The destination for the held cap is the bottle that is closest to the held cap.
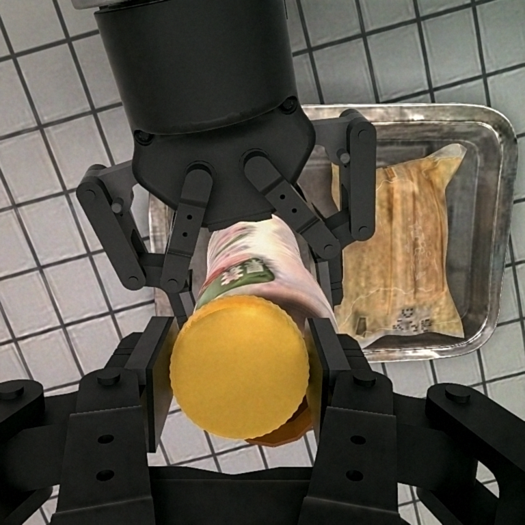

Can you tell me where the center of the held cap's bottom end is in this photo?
(240,359)
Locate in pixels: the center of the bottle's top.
(272,402)
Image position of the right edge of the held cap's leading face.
(306,354)
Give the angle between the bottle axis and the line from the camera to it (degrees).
30
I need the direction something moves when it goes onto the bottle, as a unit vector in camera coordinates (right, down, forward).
[-0.05, -0.25, 0.97]
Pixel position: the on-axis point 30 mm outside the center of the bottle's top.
(279,458)
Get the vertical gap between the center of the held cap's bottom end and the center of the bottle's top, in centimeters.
1.2
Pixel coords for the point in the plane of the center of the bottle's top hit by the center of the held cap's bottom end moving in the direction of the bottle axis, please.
(239,343)
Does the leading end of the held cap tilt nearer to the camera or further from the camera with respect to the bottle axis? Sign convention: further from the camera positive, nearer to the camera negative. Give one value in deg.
9
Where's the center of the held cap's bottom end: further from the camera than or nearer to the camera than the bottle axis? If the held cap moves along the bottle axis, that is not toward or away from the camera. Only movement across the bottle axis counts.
nearer
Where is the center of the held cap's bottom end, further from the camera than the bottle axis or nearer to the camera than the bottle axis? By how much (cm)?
2.2 cm nearer
